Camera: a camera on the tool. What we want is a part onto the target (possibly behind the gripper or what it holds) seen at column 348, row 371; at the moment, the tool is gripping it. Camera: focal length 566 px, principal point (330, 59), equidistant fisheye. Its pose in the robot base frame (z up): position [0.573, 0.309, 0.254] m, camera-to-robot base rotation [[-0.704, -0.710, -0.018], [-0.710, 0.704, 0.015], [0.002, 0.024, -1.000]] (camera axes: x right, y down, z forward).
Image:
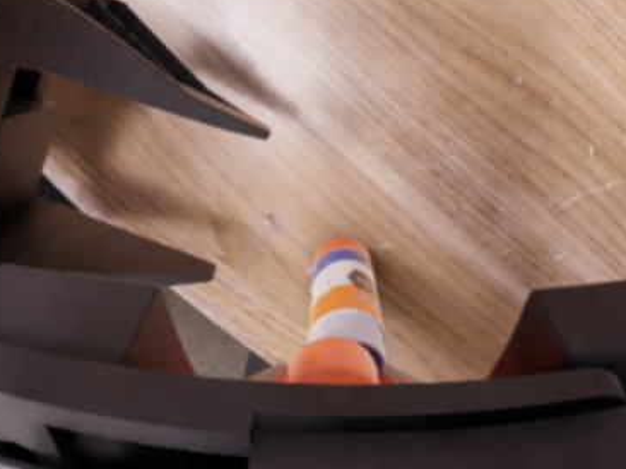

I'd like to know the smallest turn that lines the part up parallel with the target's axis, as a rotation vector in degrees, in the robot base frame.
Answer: [-7, -7, 0]
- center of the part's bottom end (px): (332, 376)
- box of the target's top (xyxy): [309, 339, 387, 402]
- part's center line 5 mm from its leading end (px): (332, 382)
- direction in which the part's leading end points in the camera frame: [0.00, 0.15, 0.99]
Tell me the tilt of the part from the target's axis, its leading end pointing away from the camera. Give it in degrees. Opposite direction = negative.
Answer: 10
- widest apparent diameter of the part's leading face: 89 px
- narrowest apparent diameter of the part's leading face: 77 px
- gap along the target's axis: 5.0 mm
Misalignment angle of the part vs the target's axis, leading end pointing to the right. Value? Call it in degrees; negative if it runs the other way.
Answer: 0
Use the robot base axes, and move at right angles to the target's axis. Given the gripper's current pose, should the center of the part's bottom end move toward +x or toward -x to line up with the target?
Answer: -x
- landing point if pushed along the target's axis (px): (332, 367)
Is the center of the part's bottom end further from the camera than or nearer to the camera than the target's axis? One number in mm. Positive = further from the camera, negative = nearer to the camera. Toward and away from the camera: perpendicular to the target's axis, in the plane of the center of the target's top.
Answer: -1.8
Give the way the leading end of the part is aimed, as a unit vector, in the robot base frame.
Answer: [-0.13, 0.12, -0.99]
